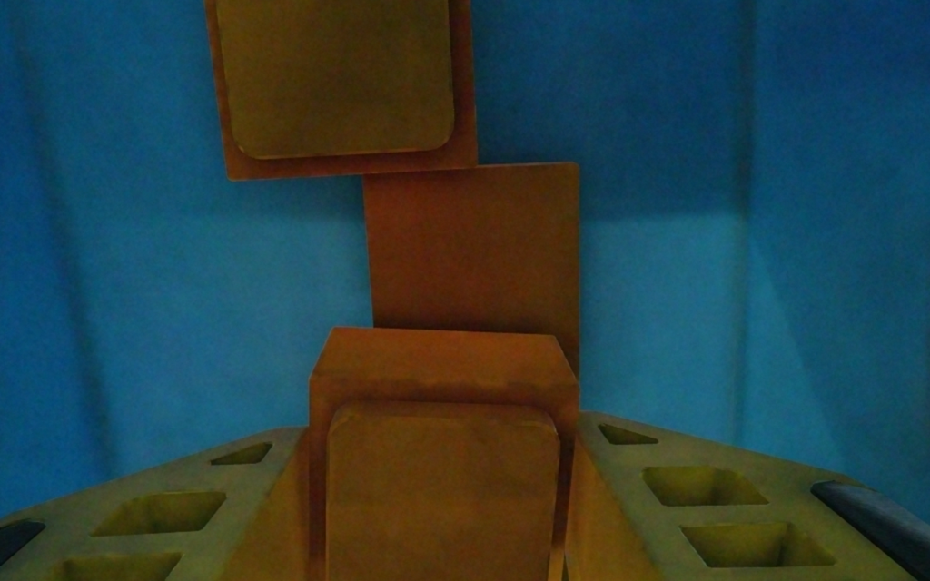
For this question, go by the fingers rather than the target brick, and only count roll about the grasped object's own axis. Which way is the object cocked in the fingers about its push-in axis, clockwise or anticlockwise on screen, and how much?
clockwise, 4.9°
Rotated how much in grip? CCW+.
-4.9°
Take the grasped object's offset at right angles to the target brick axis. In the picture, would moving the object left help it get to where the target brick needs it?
No
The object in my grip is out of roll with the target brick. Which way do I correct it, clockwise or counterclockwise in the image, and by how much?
Counterclockwise, by 5.3°.
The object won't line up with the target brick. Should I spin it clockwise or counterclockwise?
Spin it 5.3° counterclockwise.
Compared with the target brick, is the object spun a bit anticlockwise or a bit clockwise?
clockwise
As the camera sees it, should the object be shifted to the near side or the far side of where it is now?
the near side
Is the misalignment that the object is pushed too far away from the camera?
Yes
